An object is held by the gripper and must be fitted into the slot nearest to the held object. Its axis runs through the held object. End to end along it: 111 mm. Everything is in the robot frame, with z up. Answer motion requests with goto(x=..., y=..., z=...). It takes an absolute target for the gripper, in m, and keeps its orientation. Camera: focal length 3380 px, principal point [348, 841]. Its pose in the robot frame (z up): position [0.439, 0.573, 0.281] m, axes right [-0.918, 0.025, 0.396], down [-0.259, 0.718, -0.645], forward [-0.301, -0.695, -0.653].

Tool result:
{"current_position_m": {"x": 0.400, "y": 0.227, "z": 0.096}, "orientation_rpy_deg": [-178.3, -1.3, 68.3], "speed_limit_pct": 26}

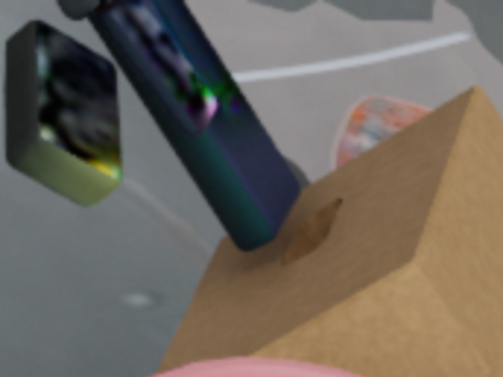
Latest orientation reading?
[-178.3, -1.3, 68.3]
